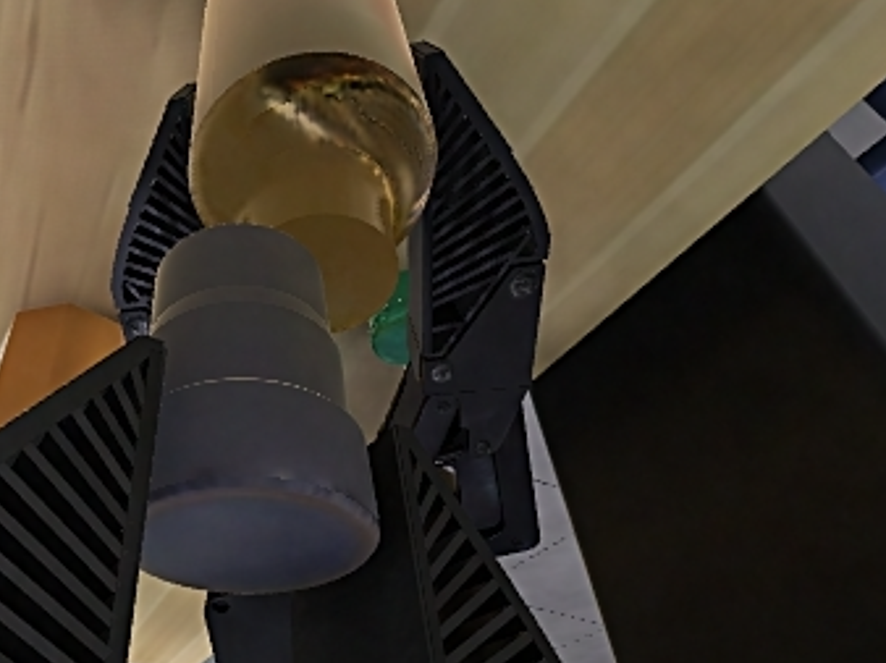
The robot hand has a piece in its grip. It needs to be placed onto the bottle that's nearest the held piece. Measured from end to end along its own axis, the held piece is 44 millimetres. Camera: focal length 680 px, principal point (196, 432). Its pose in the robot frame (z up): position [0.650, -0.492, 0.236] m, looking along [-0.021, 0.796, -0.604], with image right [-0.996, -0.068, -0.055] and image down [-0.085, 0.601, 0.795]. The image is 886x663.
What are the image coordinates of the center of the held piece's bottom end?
(238, 289)
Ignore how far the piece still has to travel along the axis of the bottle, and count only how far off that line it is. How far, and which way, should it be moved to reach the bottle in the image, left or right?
12.7 mm right
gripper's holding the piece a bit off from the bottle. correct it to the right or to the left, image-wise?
to the right
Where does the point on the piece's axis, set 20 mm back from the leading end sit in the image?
(238, 390)
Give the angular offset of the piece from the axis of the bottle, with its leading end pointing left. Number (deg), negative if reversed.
1
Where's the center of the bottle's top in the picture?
(318, 279)
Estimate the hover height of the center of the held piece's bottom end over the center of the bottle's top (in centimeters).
0.27
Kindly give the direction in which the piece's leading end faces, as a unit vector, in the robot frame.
[0.02, -0.06, -1.00]
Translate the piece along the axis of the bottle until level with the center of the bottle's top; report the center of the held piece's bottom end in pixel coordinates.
(238, 278)
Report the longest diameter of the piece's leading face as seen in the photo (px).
167
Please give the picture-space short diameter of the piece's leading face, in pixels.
123
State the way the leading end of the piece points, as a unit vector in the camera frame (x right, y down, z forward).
[0.04, -0.83, 0.55]
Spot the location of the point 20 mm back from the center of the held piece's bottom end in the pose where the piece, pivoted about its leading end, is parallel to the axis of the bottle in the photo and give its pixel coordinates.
(236, 384)
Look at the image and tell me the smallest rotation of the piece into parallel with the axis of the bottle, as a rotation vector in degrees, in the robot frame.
[4, 1, 0]
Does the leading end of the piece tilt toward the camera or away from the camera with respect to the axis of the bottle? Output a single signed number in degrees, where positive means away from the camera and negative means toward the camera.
-4
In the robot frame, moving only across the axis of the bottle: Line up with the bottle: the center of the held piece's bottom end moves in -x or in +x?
-x
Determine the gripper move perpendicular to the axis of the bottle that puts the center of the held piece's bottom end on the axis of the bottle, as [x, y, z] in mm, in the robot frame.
[-12.7, -1.2, 0.0]
